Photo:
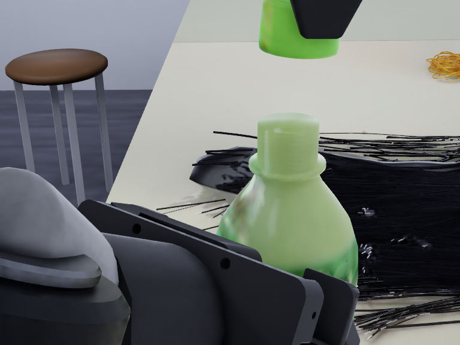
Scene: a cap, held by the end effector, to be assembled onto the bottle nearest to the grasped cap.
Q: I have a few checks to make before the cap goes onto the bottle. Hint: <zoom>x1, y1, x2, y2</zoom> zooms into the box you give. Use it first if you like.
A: <zoom>210, 0, 380, 170</zoom>
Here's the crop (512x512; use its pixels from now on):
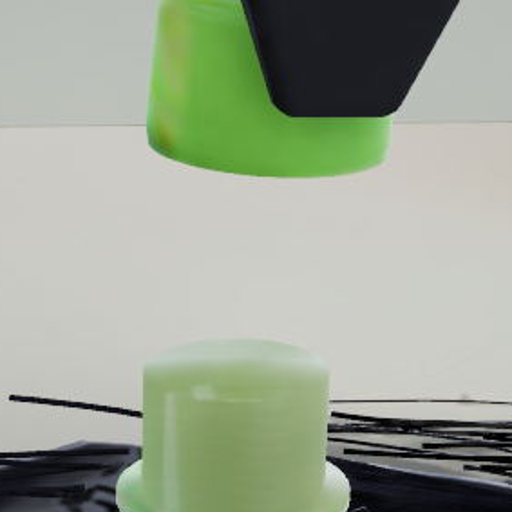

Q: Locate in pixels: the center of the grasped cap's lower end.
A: [266, 147]

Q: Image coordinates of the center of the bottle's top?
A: [236, 369]

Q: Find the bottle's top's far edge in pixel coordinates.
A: [237, 336]

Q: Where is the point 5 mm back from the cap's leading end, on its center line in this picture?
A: [269, 107]

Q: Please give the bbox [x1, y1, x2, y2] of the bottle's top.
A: [143, 337, 331, 404]

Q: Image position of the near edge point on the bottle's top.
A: [235, 405]

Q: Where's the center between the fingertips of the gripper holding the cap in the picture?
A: [298, 87]

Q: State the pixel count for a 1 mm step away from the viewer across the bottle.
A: 2.8

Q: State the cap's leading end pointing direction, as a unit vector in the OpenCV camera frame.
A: [-0.04, 0.91, 0.41]

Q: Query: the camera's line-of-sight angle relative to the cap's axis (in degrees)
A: 76 degrees

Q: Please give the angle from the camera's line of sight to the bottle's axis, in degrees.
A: 69 degrees

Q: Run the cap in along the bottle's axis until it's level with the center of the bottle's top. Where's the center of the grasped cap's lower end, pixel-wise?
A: [261, 367]

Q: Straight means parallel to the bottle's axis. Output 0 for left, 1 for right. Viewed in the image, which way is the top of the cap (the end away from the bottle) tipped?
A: 1

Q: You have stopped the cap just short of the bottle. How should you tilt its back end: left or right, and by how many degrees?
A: Left, 3°

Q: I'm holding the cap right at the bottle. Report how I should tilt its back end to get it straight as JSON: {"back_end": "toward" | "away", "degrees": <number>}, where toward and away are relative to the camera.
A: {"back_end": "toward", "degrees": 2}

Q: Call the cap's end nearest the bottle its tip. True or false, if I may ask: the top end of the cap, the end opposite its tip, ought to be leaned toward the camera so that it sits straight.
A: True

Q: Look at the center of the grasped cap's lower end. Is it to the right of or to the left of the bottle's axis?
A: right

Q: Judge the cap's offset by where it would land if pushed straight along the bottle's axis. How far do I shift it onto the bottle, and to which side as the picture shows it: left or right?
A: 3.2 mm to the left
